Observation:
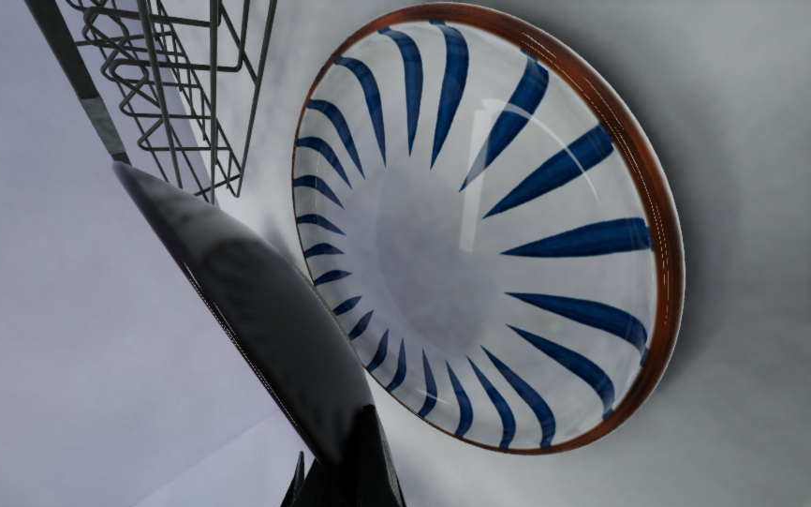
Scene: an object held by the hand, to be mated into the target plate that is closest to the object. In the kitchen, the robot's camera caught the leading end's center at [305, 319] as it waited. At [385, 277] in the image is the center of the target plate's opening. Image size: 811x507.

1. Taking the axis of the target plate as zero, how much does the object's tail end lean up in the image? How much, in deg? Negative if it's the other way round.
-8
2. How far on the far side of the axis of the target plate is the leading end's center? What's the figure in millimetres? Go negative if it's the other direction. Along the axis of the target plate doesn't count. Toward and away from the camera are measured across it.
33.6
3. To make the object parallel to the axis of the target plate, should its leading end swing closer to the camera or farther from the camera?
Farther
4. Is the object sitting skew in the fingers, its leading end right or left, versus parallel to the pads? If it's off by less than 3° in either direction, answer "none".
Right
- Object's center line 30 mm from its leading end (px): [261, 350]
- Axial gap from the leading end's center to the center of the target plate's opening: 39.6 mm
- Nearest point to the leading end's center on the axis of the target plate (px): [323, 309]
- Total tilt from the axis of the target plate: 9°
